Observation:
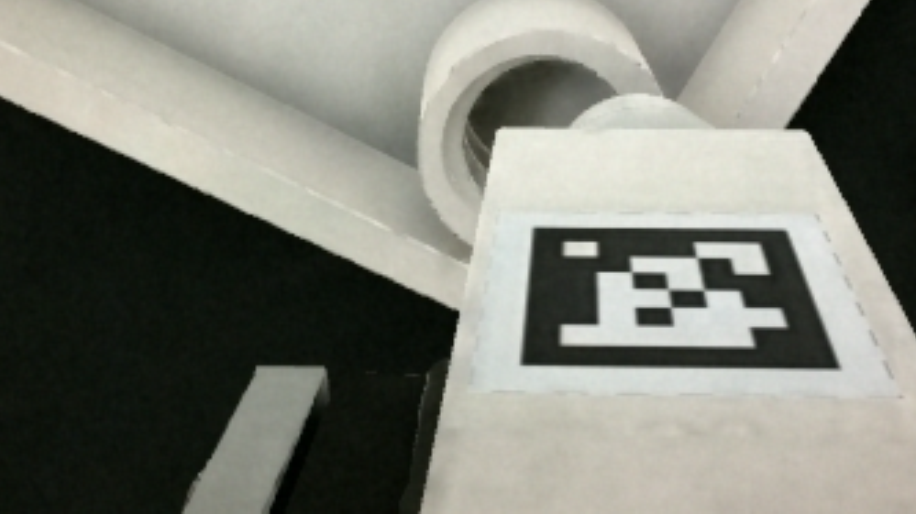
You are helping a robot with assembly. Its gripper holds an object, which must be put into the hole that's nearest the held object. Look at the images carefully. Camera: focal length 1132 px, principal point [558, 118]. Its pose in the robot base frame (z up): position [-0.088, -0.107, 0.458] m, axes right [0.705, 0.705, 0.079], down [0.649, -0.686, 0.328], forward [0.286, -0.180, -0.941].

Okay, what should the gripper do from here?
Tilt the object's back end 6° to the right, pivoting on its leading end. Move the object 10.6 mm to the left and 4.3 mm toward the viewer. Then guide it straight in.
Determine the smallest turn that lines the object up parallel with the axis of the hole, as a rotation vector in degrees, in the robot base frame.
[-5, 3, 0]
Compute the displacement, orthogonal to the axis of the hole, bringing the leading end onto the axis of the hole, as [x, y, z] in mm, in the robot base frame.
[-9.0, -7.1, 0.0]
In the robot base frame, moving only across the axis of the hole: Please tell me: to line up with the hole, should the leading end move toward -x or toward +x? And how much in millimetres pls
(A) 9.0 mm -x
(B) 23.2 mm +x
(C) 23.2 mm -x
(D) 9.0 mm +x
A
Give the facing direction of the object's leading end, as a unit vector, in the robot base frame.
[0.06, 0.08, -1.00]
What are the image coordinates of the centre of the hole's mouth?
[540, 146]
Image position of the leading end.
[636, 168]
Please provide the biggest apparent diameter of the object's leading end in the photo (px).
165 px
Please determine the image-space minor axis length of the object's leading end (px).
151 px
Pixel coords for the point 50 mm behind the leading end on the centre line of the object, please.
[665, 409]
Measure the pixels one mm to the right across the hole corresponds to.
8.0
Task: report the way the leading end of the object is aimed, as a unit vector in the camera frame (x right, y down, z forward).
[0.02, -0.34, 0.94]
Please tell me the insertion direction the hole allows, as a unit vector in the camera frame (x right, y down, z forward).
[-0.08, -0.33, 0.94]
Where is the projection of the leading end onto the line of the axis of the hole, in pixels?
[543, 161]
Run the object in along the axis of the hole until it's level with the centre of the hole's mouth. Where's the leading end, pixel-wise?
[630, 153]
